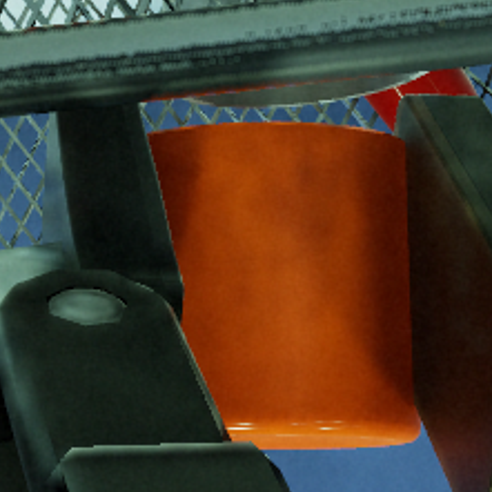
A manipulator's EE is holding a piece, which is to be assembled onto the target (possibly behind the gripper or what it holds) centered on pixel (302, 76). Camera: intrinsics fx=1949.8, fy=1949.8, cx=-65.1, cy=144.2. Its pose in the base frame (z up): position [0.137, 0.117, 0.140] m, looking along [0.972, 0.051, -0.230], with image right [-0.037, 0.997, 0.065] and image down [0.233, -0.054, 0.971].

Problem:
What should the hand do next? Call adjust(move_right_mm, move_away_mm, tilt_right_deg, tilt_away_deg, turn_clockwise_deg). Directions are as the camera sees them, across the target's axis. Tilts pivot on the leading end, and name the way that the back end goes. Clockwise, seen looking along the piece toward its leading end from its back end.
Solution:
adjust(5.0, 2.3, 5, -1, 0)
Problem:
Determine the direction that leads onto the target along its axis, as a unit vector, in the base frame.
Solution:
[0.00, 0.00, -1.00]
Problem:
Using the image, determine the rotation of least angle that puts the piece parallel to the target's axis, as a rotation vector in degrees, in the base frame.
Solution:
[-4, -2, 0]
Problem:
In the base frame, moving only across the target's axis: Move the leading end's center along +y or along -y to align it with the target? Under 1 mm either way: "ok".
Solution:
+y
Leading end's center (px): (254, 153)
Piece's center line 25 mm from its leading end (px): (260, 439)
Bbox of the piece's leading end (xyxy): [99, 120, 411, 181]
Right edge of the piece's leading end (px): (412, 149)
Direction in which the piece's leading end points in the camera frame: [0.01, -0.98, 0.20]
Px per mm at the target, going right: 11.4
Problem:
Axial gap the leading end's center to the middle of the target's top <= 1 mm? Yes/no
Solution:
No
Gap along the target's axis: 7 mm
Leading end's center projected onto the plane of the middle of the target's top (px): (246, 76)
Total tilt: 5°
